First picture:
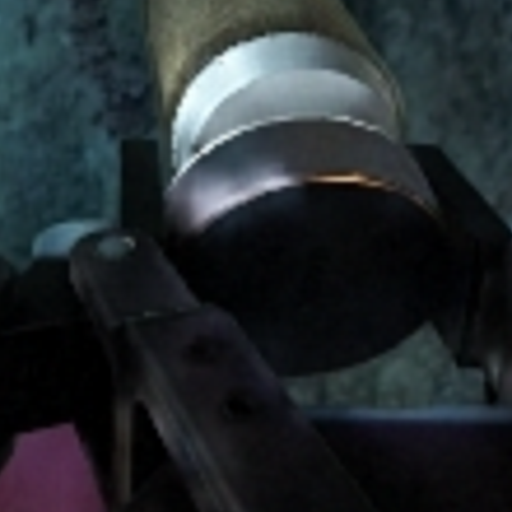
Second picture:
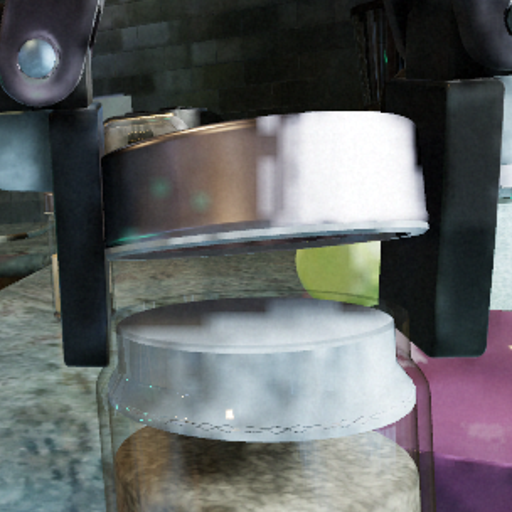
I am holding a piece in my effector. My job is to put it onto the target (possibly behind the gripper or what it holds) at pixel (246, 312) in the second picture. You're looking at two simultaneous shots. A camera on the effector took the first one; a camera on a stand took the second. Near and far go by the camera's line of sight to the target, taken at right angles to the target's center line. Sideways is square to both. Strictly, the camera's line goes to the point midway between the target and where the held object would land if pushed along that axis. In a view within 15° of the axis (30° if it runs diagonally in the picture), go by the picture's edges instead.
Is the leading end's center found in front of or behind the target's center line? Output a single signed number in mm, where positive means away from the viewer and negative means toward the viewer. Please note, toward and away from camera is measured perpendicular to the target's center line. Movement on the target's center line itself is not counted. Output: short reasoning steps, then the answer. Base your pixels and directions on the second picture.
The second picture: leading end at (253,248), target at (246,312)
The first picture: leading end at (291,221), target at (297,168)
Let g be the gap along the axis, d the offset away from the second picture's camera, and s the offset to the right in the second picture
s ≈ 1.4 mm
In the second picture it looks 9.4 mm out along the axis: 0.98 g + 0.2 d = 9.4
In the first picture it looks 7.7 mm out along the axis: 0.55 g + 0.7 d - 0.46 s = 7.7
Solving: g = 8.5 mm, d = 5.2 mm
Answer: +5.2
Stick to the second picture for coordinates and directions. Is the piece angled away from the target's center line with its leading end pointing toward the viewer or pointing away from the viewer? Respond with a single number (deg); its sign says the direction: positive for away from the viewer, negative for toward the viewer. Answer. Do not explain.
-9
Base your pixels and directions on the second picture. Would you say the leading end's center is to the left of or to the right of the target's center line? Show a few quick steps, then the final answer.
Leading end at (253,248), target at (246,312)
Gap along the axis ≈ 8.5 mm
Pushed straight on, it lands at (256,305)
Its miss has a component of 10.6 px to the right
Scale that way ≈ 7.33 px/mm
Offset = 10.6 / 7.33 = 1.4 mm
Answer: Right
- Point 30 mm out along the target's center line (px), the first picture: (340,279)
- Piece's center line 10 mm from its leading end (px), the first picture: (303,267)
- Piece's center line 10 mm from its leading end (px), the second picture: (247,180)
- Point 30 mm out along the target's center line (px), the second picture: (234,98)
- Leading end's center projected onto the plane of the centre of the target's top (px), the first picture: (281,193)
